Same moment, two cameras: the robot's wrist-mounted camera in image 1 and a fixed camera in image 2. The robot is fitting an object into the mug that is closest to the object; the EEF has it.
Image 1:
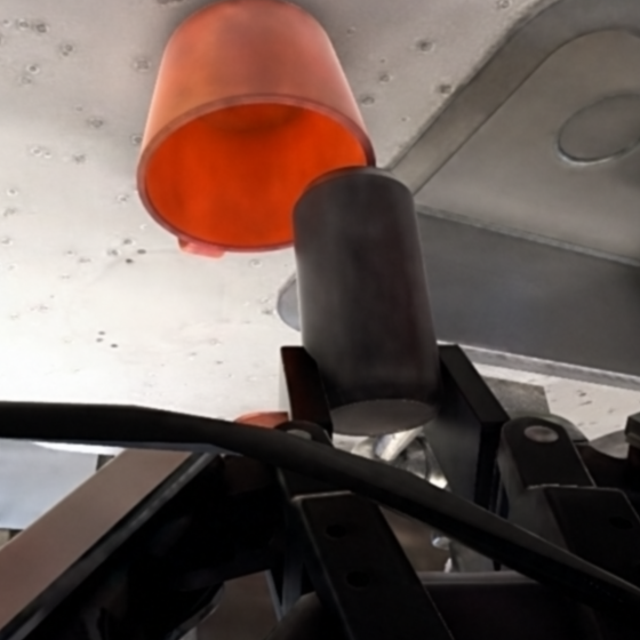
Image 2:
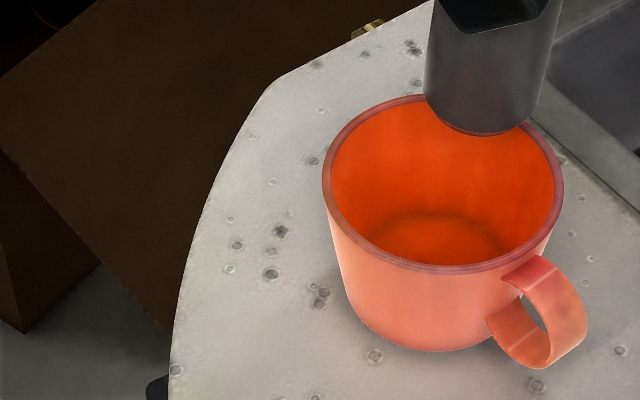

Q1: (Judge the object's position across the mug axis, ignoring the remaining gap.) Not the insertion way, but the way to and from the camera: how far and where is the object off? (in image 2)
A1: 20.9 mm too far from the camera
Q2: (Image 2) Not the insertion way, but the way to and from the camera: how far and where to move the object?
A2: 20.9 mm closer to the camera
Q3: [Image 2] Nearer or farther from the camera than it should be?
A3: farther
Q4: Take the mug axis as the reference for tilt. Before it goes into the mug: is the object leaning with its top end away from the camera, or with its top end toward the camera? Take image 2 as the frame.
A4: toward
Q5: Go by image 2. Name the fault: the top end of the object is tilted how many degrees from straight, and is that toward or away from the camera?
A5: 2 degrees toward the camera
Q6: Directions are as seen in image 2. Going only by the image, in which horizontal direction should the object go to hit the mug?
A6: Leftward
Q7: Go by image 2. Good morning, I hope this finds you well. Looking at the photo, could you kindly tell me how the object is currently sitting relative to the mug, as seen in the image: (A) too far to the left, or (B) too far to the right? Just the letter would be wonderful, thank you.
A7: B
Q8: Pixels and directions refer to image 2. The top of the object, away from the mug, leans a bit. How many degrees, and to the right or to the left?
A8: 3° to the right
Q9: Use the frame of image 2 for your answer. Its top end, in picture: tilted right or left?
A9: right
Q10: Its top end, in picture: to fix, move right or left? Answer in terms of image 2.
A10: left
